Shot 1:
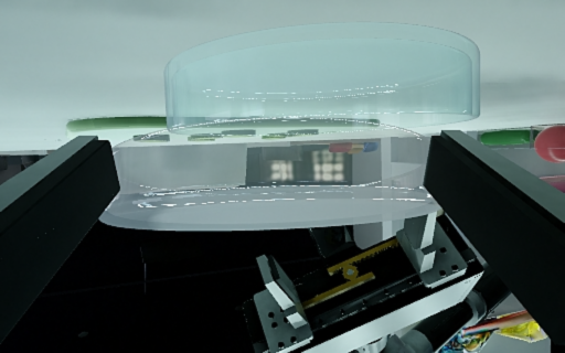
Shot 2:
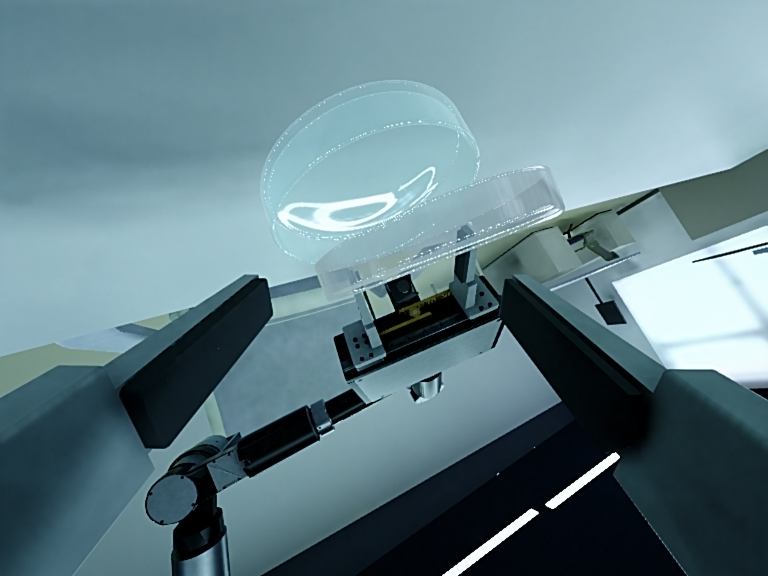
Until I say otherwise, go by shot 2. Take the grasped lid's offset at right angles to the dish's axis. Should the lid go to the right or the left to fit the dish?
It should go to the left.
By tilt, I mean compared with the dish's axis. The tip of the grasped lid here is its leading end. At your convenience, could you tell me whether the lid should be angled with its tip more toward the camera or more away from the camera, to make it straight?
Away
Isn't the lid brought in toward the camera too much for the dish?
No
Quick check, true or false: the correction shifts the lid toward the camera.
True
